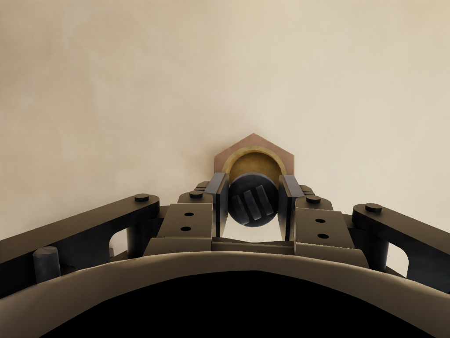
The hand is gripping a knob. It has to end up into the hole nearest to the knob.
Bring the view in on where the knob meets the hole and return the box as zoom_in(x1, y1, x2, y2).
zoom_in(180, 120, 330, 270)
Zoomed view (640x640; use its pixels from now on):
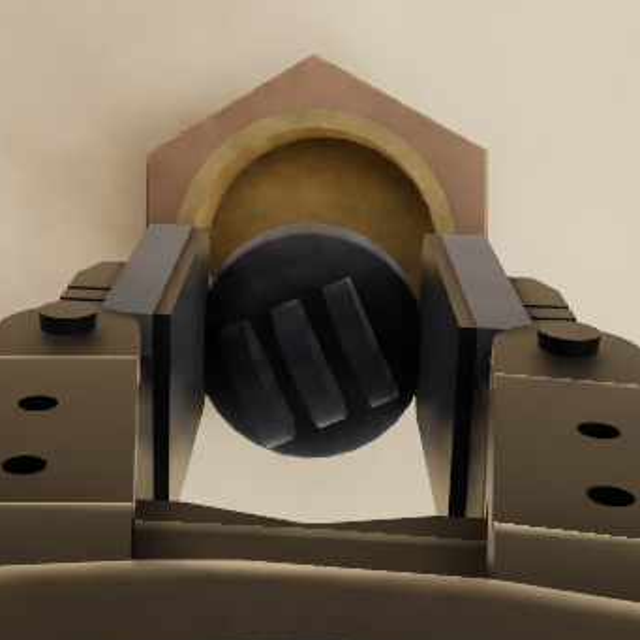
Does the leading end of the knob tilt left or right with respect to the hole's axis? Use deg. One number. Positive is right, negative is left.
-5
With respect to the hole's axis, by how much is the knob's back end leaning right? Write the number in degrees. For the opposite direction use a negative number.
5
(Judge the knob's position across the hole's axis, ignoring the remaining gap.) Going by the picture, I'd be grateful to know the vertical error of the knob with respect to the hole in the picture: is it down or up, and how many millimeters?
Down, 9.8 mm
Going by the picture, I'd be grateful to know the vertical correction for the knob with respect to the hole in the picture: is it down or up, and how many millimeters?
Up, 9.8 mm
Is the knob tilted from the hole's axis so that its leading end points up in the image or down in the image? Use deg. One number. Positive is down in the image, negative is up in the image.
-12
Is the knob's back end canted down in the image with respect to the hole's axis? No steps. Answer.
yes
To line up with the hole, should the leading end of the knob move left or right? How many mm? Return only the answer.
0.0 mm
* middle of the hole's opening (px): (312, 249)
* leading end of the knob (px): (309, 330)
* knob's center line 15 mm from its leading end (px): (308, 365)
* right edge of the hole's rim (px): (437, 249)
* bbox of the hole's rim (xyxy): [192, 128, 436, 372]
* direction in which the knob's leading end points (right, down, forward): [0.10, -0.17, 0.98]
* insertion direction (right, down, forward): [0.18, 0.05, 0.98]
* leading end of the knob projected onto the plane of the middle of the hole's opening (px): (312, 328)
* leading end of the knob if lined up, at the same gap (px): (309, 249)
